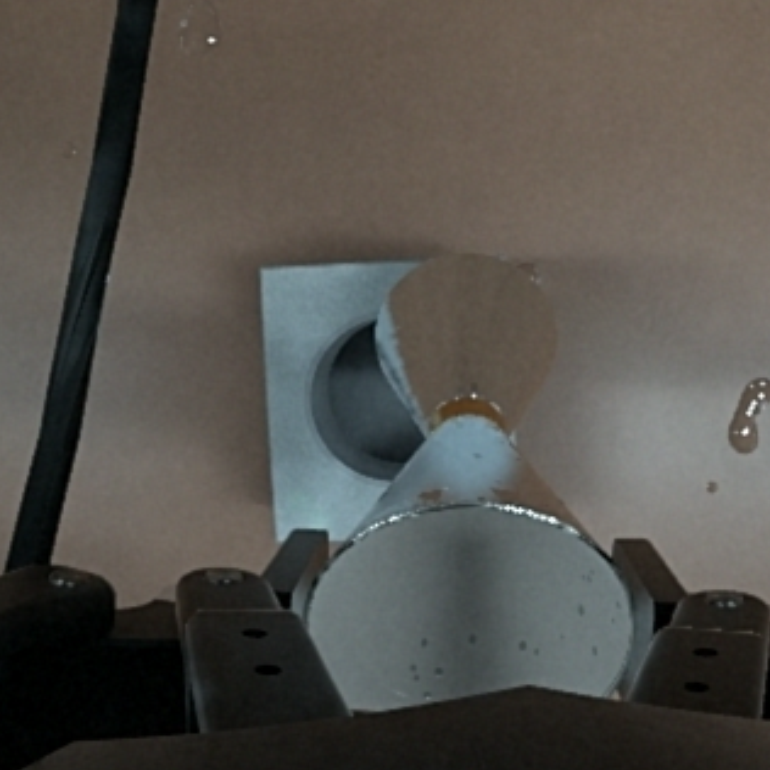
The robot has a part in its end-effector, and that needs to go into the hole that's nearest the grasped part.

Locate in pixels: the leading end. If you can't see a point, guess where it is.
(466, 339)

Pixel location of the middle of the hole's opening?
(393, 399)

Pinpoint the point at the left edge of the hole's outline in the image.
(310, 398)

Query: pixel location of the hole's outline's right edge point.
(476, 400)

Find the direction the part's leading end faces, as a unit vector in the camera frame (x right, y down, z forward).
[0.00, -0.20, 0.98]

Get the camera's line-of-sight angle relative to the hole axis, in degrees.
6.2°

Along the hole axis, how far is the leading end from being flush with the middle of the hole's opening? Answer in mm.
Unclear when looking along the axis: about 5 to 34 mm. A look from the side would help.

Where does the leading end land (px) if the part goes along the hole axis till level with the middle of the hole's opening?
(466, 336)

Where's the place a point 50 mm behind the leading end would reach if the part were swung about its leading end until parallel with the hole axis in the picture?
(467, 345)

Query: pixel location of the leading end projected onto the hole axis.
(385, 409)

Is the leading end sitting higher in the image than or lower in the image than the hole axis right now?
Higher

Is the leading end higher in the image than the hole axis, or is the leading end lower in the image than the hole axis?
Higher

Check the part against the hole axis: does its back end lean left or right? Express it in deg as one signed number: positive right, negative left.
0.0

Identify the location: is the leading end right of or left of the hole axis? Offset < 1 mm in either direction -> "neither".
Right

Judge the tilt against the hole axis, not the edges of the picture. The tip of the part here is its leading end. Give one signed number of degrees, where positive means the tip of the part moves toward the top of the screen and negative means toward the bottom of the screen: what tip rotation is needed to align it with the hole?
-20.7

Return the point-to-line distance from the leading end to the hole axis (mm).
26.4 mm
